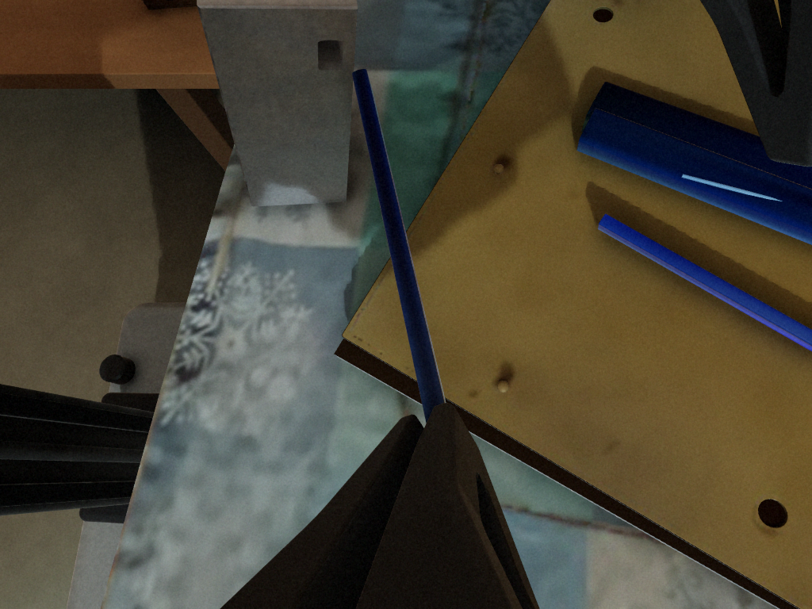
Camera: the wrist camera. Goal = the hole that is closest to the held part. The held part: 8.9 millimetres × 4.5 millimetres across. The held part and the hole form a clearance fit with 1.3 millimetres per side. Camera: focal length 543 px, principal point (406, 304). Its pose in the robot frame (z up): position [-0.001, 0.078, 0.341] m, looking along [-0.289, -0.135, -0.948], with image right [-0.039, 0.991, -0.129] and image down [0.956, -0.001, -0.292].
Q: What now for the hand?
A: Tilt the held part's rear end 3° left and 10° away from the camera, pivoting on its leading end. Roll it 16° clockwise, as seen from its rear end. Move the held part 8.3 mm left and 4.9 mm toward the camera. Then push it straight in.
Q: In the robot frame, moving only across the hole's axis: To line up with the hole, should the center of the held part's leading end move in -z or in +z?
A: +z
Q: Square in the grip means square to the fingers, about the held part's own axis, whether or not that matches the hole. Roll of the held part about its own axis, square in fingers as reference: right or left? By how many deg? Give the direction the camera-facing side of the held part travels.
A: right, 15°
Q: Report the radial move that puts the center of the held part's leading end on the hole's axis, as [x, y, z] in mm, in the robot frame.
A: [1.3, -7.4, 6.0]
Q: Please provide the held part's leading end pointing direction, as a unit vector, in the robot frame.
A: [-0.95, -0.25, -0.17]
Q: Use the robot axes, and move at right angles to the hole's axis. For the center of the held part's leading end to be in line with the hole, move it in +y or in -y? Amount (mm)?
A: -y, 7.4 mm
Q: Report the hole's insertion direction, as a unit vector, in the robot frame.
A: [-0.98, -0.17, 0.00]
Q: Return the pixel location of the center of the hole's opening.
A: (330, 55)
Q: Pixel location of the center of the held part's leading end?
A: (362, 81)
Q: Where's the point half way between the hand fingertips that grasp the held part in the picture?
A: (439, 430)
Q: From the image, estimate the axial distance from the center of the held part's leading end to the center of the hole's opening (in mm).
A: 6.1 mm
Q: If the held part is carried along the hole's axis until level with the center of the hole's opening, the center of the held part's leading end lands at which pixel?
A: (360, 65)
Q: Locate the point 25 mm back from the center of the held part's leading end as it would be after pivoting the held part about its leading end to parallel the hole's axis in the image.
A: (371, 153)
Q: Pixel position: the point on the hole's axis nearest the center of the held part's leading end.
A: (332, 72)
